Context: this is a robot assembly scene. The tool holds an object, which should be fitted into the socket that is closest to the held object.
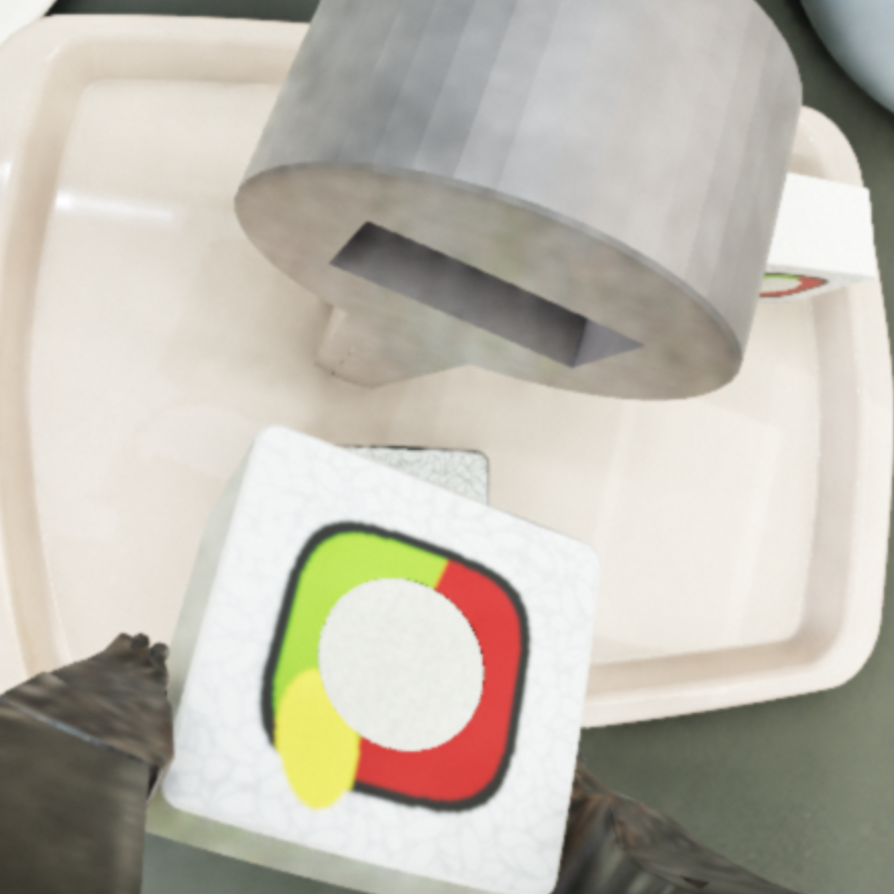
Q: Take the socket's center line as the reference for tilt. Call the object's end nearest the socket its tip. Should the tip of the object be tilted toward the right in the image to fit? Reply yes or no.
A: yes

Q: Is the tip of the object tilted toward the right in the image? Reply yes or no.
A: no

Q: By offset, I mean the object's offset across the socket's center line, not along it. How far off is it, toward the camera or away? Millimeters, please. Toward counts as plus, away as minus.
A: +19.7 mm

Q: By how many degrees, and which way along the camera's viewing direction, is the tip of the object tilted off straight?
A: 22.7° away from the camera

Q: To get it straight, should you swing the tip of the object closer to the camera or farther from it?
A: closer

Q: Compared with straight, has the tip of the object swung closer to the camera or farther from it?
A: farther
